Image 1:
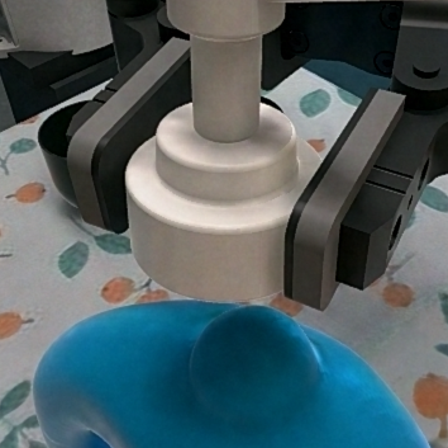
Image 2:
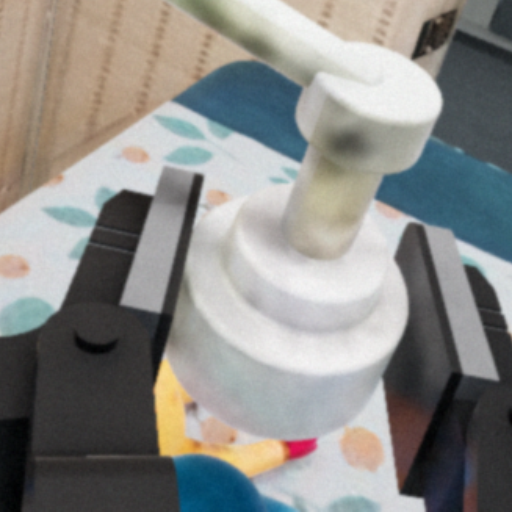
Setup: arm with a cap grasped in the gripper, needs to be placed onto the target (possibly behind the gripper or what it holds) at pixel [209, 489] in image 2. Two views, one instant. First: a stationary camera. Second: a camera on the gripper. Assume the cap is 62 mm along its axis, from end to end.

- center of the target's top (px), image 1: [250, 329]
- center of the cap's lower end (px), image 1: [226, 238]
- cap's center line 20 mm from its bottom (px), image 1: [226, 149]
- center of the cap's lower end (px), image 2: [271, 341]
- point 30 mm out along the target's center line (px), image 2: [258, 362]
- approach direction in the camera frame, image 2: [-0.31, 0.87, 0.38]
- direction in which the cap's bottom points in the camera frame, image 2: [-0.31, 0.82, 0.49]
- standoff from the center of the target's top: 31.4 mm
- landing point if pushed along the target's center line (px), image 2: [221, 473]
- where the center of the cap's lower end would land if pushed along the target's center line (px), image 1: [236, 339]

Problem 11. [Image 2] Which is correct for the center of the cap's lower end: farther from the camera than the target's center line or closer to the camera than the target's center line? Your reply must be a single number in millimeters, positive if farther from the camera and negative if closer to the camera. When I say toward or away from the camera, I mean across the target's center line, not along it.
+3.9

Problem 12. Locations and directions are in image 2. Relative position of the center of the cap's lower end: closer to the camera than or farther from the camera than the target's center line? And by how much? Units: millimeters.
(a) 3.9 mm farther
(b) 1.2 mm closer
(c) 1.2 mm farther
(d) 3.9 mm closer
a

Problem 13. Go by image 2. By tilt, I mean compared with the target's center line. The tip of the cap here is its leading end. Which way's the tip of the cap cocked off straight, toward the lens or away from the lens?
Away

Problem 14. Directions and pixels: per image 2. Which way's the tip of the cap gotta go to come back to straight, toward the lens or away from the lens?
Toward

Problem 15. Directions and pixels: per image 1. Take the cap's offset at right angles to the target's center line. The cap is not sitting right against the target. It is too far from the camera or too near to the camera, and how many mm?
Too near to the camera, by 2.2 mm.
